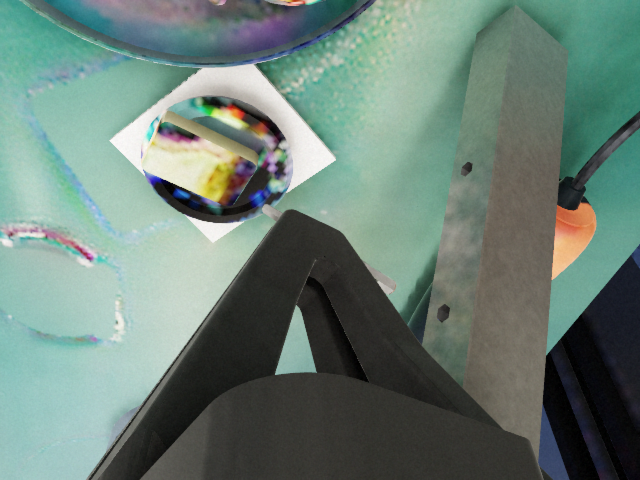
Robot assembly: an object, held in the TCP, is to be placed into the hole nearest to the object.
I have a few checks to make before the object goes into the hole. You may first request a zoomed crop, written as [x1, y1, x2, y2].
[320, 210, 480, 370]
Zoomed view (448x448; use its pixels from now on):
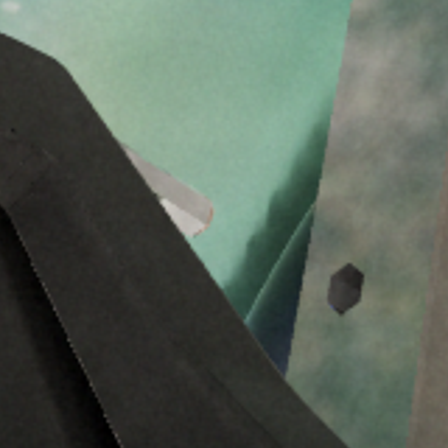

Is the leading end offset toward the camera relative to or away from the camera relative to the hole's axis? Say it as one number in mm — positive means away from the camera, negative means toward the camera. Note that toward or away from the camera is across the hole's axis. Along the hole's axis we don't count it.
-2.4

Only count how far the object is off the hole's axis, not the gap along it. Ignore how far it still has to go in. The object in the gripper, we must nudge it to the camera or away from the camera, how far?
Away from the camera, 2.4 mm.

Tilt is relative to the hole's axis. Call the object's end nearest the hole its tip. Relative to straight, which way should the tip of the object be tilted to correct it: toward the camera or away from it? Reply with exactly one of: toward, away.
away

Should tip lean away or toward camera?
away

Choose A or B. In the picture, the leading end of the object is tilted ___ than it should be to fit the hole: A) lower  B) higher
A

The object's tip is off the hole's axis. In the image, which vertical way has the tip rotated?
Down
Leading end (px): x=205, y=220
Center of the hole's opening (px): x=345, y=288
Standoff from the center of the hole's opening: 17.3 mm
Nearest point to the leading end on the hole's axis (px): x=192, y=210
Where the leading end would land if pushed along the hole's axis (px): x=359, y=299
